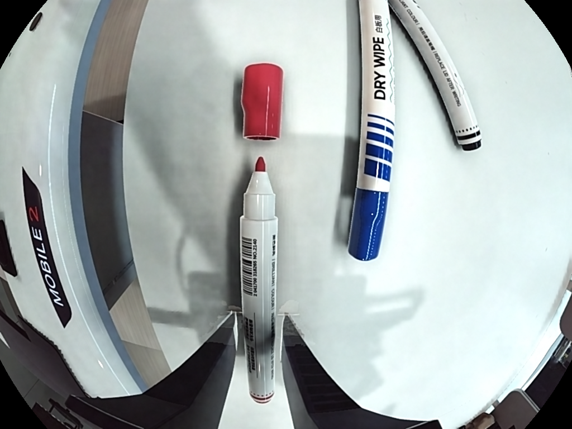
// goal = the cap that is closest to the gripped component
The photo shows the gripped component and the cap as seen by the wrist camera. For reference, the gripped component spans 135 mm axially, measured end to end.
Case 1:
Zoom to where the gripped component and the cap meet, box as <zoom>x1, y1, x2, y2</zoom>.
<zoom>180, 110, 300, 230</zoom>
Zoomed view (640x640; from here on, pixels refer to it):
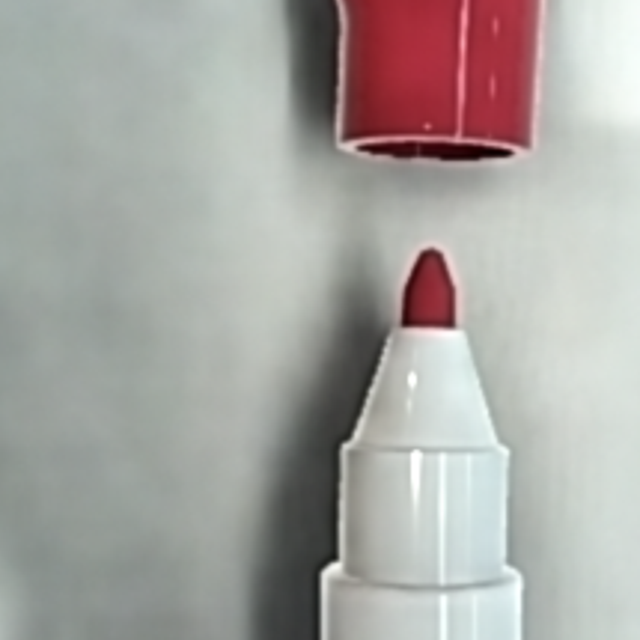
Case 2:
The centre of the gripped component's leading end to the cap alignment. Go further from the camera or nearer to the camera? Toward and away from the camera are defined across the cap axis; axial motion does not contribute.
Further
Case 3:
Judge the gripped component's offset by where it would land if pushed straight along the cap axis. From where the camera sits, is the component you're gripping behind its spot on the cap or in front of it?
In front
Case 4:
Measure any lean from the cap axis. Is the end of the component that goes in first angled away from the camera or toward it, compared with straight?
away
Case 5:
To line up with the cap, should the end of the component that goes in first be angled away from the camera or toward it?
toward
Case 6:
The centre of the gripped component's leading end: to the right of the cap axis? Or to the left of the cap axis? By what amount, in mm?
Right, 0.1 mm
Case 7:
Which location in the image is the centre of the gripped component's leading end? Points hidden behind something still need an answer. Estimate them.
[431, 247]
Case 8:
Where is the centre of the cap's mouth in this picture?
[435, 150]
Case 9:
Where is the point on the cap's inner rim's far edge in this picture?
[434, 159]
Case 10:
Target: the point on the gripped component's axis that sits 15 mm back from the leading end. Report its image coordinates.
[424, 454]
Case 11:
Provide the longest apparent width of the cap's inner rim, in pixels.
160 px
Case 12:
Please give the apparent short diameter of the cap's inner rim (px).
19 px
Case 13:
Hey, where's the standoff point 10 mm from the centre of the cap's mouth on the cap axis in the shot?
[429, 280]
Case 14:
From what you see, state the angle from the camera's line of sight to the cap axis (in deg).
83 deg
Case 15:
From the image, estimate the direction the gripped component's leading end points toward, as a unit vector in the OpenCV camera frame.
[0.04, -0.99, -0.15]
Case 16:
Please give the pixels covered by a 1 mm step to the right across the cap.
13.2
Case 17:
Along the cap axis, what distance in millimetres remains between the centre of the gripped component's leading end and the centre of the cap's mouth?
7.7 mm
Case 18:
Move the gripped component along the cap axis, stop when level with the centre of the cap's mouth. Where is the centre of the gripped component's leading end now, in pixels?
[436, 142]
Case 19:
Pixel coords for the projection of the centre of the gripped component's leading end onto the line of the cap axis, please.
[430, 249]
